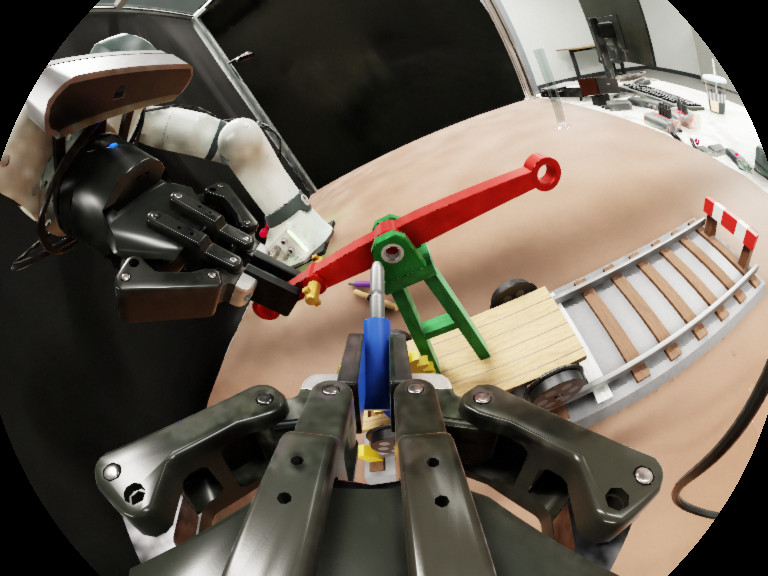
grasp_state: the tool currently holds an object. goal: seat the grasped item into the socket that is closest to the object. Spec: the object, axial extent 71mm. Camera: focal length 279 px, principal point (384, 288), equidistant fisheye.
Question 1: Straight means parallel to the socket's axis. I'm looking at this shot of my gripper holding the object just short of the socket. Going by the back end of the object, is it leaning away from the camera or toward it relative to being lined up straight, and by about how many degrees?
Away from the camera, 22.9°

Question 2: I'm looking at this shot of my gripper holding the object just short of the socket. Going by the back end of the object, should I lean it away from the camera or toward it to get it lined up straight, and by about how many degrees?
Toward the camera, 22.9°

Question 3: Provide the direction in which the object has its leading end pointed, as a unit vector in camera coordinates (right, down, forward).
[-0.01, -0.89, 0.46]

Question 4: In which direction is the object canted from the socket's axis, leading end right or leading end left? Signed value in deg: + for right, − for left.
2.5

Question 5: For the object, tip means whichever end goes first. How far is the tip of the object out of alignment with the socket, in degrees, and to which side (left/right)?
2.5 degrees, right

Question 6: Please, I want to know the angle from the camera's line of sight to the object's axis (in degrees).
57.4°

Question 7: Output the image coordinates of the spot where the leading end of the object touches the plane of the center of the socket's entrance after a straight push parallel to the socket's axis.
(377, 258)

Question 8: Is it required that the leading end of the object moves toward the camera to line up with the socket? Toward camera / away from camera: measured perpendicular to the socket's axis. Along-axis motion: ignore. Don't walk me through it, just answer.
yes

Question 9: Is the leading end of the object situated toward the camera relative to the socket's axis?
no

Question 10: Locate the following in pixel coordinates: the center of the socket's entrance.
(392, 253)

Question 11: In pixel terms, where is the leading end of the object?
(377, 263)
